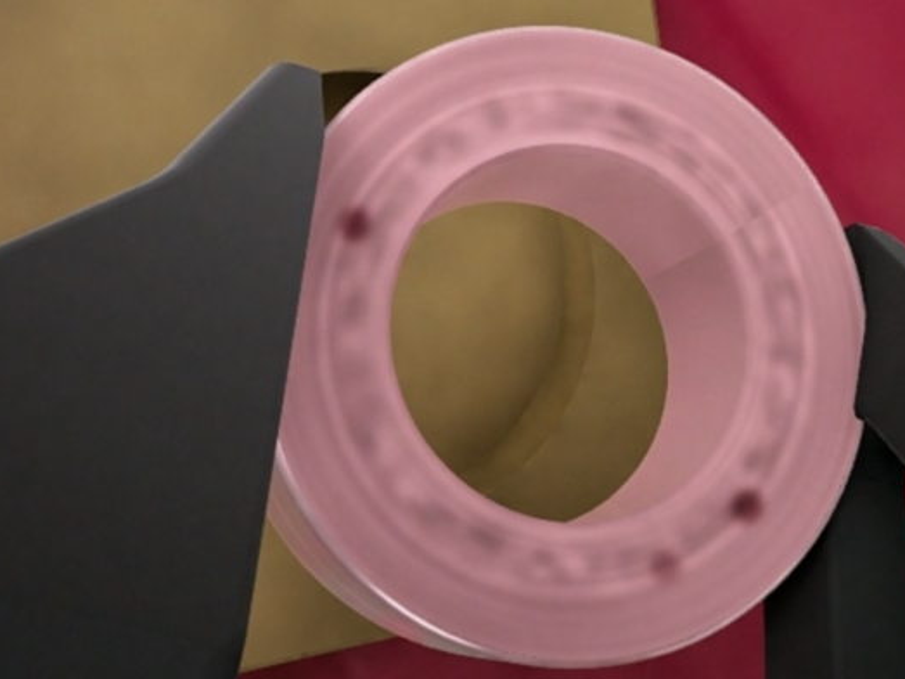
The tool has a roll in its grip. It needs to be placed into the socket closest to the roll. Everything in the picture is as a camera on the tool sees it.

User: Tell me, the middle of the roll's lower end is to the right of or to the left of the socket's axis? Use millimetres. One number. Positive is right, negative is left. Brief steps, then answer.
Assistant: Leading end at x=510, y=363, socket at x=375, y=299
Gap along the axis ≈ 33.5 mm
Pushed straight in, it lands at x=410, y=317
Its miss has a component of 35.6 px right
Scale that way ≈ 10.7 px/mm
Offset = 35.6 / 10.7 = 3.3 mm
So: 3.3
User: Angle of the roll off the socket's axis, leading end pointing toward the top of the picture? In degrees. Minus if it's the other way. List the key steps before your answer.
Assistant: Leading end at x=510, y=363
10 mm back along its center line: x=547, y=344
If it were straight, that would be at x=550, y=381
The difference has a component of 36.6 px toward the top of the picture
At about 14.81 px/mm, that's 36.6 / 14.81 = 2.5 mm
Its rear end leans asin(2.5 / 10) = 14° that way, so its leading end points toward the bottom of the picture
So: -14
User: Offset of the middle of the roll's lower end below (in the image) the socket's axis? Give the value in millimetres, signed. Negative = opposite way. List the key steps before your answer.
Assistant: Leading end at x=510, y=363, socket at x=375, y=299
Gap along the axis ≈ 33.5 mm
Pushed straight in, it lands at x=410, y=317
Its miss has a component of 18.9 px toward the bottom of the picture
Scale that way ≈ 10.93 px/mm
Offset = 18.9 / 10.93 = 1.7 mm
So: 1.7
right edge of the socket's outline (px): x=595, y=293
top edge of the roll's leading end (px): x=492, y=90
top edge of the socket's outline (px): x=375, y=66
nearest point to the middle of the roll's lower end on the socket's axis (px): x=466, y=340
